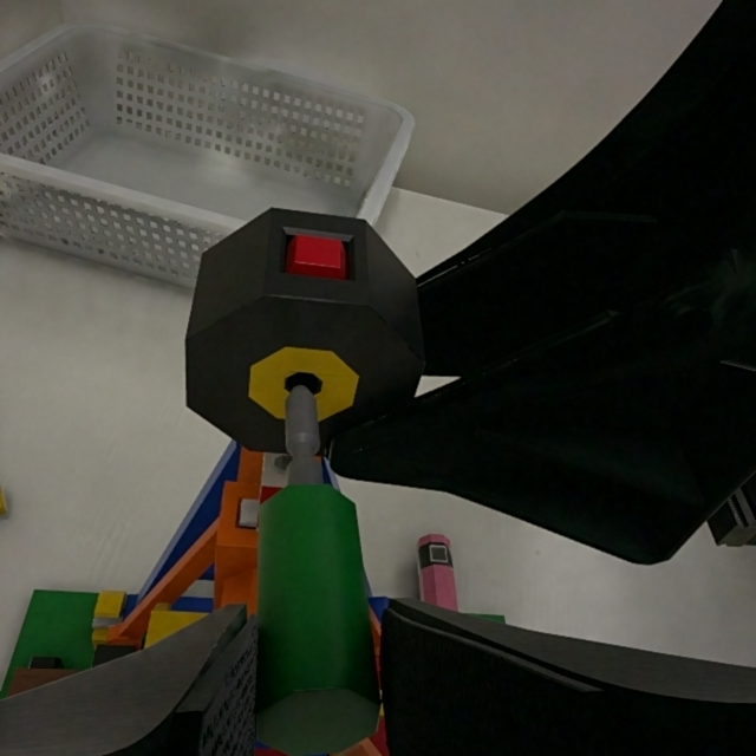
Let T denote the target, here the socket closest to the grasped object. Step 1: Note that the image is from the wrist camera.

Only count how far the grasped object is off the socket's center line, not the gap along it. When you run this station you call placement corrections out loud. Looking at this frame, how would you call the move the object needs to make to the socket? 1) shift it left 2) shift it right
2
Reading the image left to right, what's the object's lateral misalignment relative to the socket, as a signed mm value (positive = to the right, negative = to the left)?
-0.6 mm
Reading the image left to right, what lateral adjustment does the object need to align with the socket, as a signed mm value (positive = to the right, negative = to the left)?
+0.6 mm
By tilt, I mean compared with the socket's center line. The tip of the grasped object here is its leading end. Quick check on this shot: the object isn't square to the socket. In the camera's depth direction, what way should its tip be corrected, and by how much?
Toward the camera, 11.2°
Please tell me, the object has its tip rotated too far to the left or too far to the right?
Too far to the left.
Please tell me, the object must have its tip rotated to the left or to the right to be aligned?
To the right.
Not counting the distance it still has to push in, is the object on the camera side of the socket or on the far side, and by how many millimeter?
On the camera side, 6.6 mm.
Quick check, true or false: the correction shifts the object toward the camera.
False
